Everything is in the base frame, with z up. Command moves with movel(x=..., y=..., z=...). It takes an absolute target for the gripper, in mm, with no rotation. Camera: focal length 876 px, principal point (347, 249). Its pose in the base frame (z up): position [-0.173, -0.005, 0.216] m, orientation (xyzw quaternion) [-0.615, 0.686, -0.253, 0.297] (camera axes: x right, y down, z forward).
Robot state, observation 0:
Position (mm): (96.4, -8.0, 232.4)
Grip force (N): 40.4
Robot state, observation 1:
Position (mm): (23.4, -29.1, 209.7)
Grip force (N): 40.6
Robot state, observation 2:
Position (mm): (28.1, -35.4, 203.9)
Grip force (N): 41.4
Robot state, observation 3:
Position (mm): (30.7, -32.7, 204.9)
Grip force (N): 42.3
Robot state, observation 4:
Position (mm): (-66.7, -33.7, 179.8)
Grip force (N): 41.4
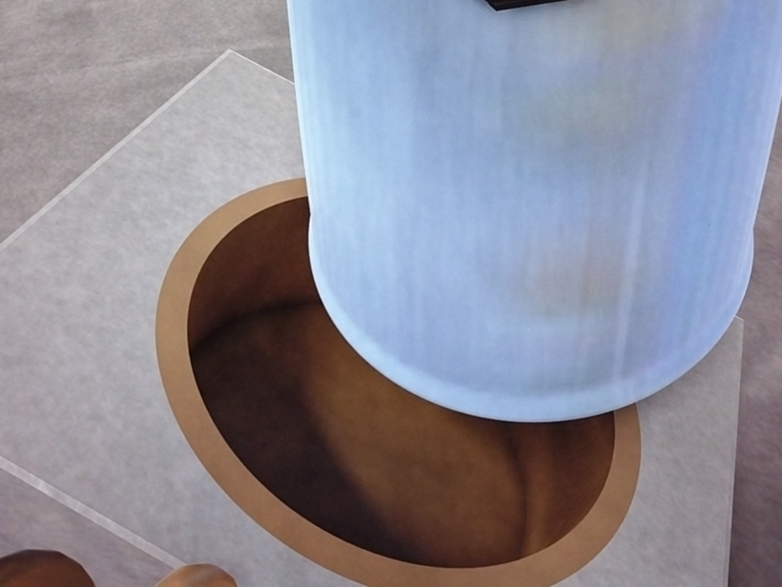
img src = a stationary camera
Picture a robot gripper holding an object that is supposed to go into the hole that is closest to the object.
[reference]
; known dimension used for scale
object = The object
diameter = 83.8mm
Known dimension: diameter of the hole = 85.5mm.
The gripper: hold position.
movel(x=-66.7, y=-33.7, z=179.8)

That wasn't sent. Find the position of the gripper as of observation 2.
(28.1, -35.4, 203.9)

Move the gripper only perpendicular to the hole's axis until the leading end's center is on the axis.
movel(x=-85.8, y=-17.4, z=185.9)
